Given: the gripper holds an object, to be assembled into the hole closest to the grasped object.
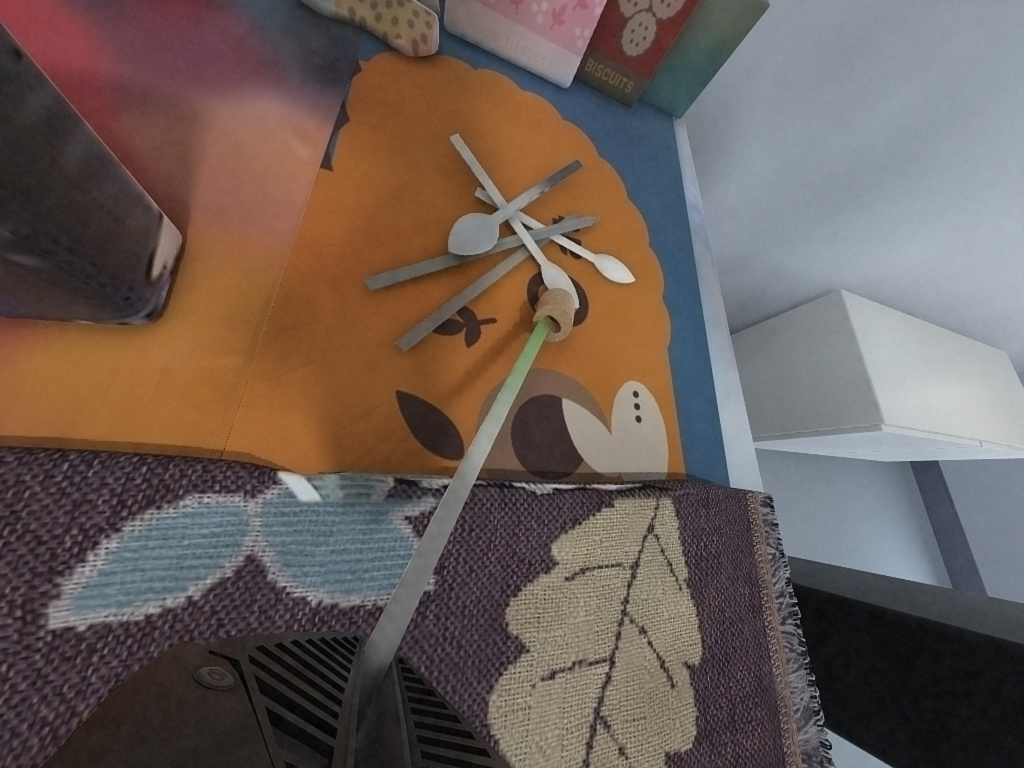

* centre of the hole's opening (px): (552,324)
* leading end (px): (544,324)
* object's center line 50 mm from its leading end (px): (520,371)
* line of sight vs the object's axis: 33 deg
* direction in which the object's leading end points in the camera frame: [0.33, -0.64, 0.70]
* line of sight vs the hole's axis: 26 deg
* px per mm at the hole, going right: 1.5
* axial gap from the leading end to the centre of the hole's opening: 1.4 mm
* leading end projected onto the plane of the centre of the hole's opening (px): (544,323)
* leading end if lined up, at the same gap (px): (551,325)
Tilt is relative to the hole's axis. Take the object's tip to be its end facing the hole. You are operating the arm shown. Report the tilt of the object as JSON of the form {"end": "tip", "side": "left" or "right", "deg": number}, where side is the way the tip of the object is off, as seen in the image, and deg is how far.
{"end": "tip", "side": "right", "deg": 5}
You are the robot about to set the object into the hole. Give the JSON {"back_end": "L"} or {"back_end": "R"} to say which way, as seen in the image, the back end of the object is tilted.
{"back_end": "L"}
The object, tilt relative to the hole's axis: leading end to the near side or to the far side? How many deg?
near side, 6 deg
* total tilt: 8 deg
